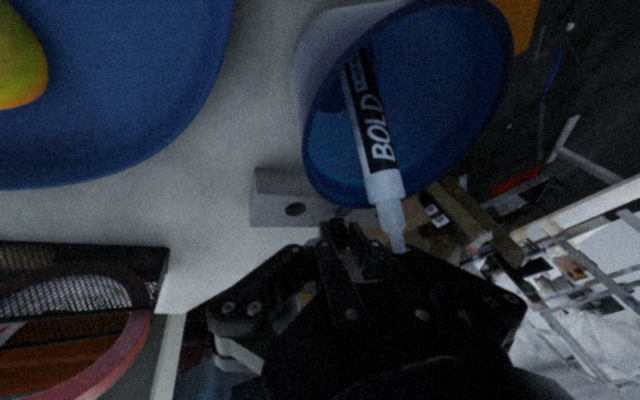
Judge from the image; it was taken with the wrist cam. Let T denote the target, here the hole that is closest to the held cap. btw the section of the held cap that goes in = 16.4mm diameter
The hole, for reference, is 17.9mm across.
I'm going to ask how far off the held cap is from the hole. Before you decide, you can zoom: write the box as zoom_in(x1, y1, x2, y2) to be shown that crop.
zoom_in(290, 170, 390, 270)
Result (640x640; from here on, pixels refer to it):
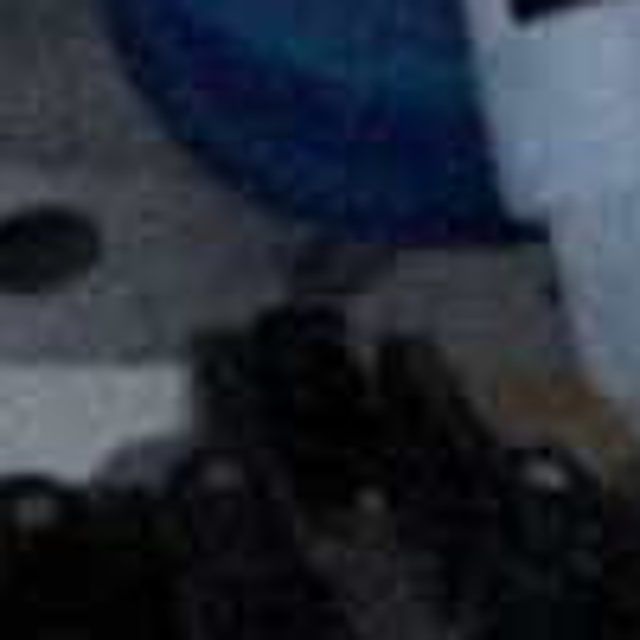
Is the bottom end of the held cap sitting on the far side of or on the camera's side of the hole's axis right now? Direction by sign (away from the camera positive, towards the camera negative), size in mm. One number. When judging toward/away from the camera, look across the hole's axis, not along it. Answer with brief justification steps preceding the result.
Leading end at (297, 330), hole at (343, 265)
Gap along the axis ≈ 11.2 mm
Pushed straight in, it lands at (273, 268)
Its miss has a component of 23.5 px towards the camera
Scale that way ≈ 3.89 px/mm
Offset = 23.5 / 3.89 = 6.0 mm
Answer: -6.0
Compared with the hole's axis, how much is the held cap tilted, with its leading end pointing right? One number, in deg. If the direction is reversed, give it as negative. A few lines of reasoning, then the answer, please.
Leading end at (297, 330)
20 mm back along its center line: (310, 464)
If it were straight, that would be at (344, 453)
The difference has a component of 35.8 px left
At about 7.72 px/mm, that's 35.8 / 7.72 = 4.6 mm
Its rear end leans asin(4.6 / 20) = 13° that way, so its leading end points right
Answer: 13
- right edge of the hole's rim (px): (401, 242)
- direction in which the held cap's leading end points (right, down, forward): [-0.04, -0.81, 0.59]
